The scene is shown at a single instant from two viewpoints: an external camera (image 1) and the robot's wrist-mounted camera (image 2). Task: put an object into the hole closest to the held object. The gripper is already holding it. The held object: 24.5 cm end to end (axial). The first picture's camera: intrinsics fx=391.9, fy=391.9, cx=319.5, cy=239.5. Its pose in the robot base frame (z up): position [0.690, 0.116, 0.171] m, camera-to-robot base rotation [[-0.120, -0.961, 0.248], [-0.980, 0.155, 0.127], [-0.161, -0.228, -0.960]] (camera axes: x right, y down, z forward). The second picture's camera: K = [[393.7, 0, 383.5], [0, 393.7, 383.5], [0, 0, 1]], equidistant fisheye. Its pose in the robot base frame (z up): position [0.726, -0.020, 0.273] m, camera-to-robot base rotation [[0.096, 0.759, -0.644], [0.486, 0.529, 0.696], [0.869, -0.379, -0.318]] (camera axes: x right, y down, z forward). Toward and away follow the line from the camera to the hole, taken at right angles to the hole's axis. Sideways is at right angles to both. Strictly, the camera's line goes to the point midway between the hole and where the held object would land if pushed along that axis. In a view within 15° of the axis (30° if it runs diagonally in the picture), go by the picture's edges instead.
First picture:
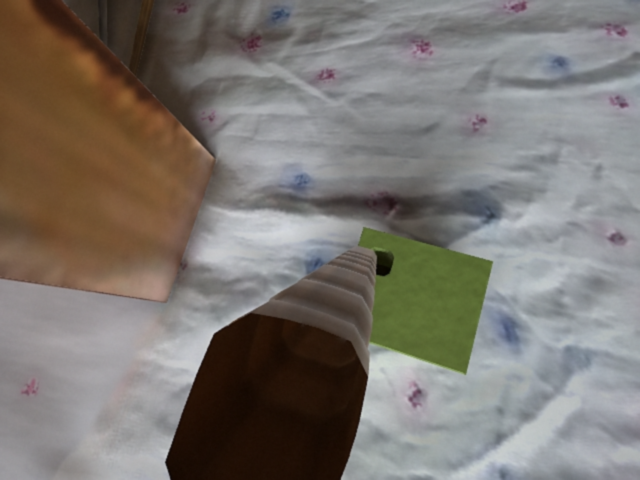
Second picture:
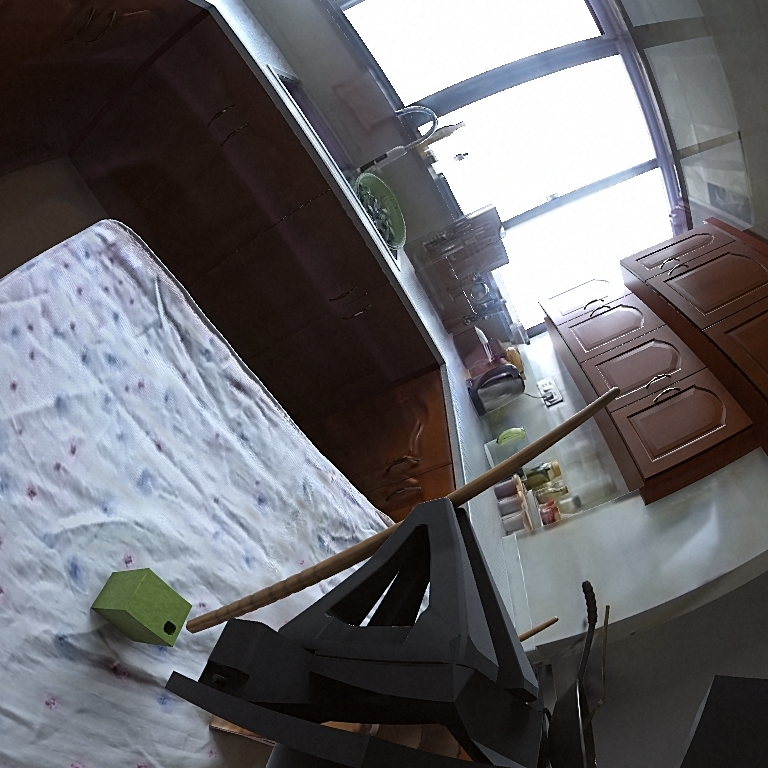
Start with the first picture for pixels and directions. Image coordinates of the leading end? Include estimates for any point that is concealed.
[361, 260]
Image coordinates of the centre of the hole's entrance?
[379, 261]
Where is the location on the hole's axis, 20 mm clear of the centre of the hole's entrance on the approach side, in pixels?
[377, 246]
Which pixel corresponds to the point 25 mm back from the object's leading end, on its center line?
[355, 270]
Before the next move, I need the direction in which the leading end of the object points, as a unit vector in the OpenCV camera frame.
[0.15, -0.02, 0.99]
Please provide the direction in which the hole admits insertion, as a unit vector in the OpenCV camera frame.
[0.16, 0.23, 0.96]
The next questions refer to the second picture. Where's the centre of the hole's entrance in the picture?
[169, 628]
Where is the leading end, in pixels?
[190, 627]
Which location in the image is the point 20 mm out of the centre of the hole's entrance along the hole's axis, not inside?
[188, 629]
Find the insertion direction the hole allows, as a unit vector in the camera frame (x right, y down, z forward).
[-0.87, 0.38, 0.32]
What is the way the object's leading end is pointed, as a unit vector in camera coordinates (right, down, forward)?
[-0.83, 0.55, 0.13]
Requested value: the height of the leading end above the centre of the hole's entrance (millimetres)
15.3
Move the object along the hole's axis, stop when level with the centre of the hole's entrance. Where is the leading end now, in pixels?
[176, 626]
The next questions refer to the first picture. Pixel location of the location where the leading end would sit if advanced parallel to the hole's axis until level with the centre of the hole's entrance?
[364, 270]
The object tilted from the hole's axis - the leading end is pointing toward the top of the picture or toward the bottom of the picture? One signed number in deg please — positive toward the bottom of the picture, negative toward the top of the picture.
-15
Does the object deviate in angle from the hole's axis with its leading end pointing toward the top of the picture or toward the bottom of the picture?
Up
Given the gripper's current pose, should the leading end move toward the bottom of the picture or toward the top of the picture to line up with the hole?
Up
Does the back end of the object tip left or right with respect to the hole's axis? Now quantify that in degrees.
1° right
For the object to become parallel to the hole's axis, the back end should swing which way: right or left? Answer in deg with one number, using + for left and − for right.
1
